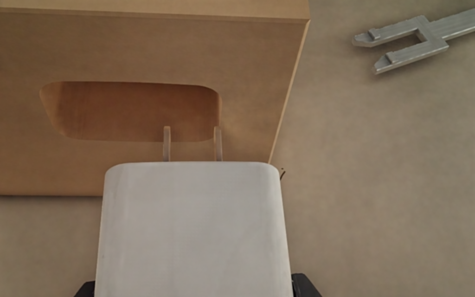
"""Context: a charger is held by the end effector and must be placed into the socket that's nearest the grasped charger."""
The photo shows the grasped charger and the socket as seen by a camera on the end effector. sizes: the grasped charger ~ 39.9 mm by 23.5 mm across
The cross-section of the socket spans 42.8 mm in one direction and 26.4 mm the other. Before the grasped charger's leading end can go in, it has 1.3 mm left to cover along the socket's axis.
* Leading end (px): (192, 129)
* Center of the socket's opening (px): (134, 114)
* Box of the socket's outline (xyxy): [31, 79, 223, 143]
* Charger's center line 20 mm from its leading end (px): (193, 199)
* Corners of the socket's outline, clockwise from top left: (31, 79), (223, 84), (218, 143), (58, 140)
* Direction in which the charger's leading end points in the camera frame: [-0.06, -0.85, 0.52]
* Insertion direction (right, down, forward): [-0.03, -0.87, 0.50]
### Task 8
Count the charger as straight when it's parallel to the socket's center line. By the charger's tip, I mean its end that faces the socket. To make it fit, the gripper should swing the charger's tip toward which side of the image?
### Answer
Right
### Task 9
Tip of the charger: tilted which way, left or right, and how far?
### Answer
2° to the left
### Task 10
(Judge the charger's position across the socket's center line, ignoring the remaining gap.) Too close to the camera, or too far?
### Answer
Too far.
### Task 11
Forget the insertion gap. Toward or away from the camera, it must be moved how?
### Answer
Toward the camera
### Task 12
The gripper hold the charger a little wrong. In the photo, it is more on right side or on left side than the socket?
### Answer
Right side
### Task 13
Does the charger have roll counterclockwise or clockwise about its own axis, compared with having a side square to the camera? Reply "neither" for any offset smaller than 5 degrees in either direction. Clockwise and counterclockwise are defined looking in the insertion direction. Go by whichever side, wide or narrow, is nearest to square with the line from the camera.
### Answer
neither
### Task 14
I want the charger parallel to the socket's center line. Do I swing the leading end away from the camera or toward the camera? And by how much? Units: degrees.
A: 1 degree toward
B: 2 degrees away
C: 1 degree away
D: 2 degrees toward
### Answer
D
